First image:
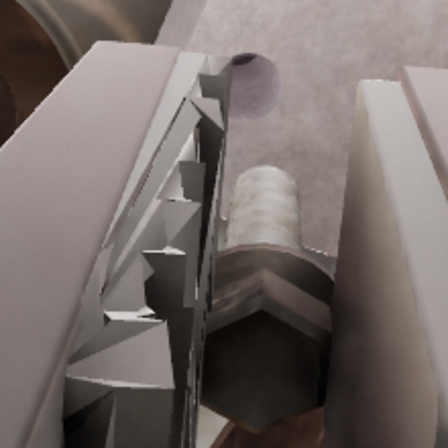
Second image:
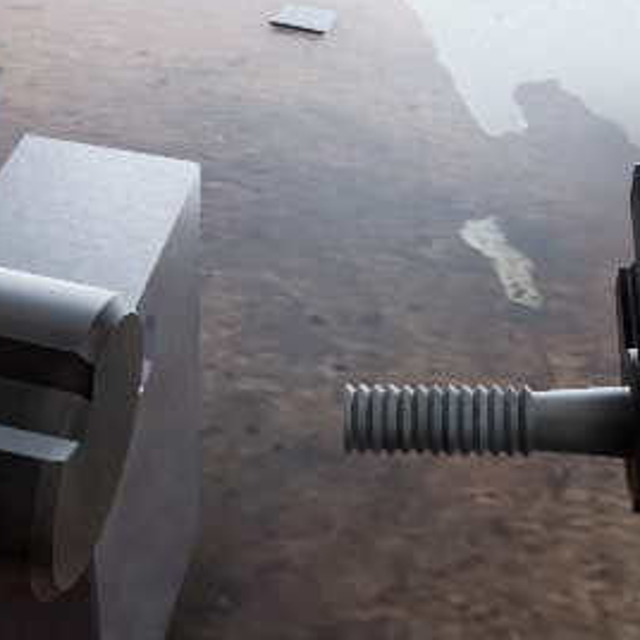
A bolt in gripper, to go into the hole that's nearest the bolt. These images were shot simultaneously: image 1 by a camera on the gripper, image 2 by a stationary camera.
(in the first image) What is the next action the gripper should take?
Tilt the bolt's tail end 5° to the right and 9° away from the viewer, pivoting on its leading end. Move the bolt 0.09 cm to the right and 0.29 cm toward the viewer. Then guide it straight in.
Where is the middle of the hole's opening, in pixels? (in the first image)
(246, 87)
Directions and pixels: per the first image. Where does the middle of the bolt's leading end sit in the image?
(265, 198)
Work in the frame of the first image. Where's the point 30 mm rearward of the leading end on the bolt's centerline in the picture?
(260, 326)
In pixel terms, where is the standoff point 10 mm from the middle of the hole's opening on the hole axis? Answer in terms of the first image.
(254, 120)
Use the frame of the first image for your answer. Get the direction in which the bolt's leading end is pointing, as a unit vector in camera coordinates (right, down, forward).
[0.02, -0.40, 0.92]
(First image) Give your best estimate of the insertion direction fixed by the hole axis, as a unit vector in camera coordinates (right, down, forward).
[-0.10, -0.52, 0.85]
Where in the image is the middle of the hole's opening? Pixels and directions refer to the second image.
(143, 355)
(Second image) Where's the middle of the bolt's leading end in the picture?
(347, 419)
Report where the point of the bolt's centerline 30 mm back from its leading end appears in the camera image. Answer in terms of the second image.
(629, 422)
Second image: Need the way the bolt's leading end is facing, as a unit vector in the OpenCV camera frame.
[-0.99, 0.02, 0.15]
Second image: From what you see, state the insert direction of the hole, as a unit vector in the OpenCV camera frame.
[-0.98, -0.17, 0.10]
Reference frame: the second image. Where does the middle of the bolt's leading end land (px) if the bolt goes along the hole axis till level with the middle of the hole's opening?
(136, 379)
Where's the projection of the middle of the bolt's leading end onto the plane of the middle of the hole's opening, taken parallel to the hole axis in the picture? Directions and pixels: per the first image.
(244, 109)
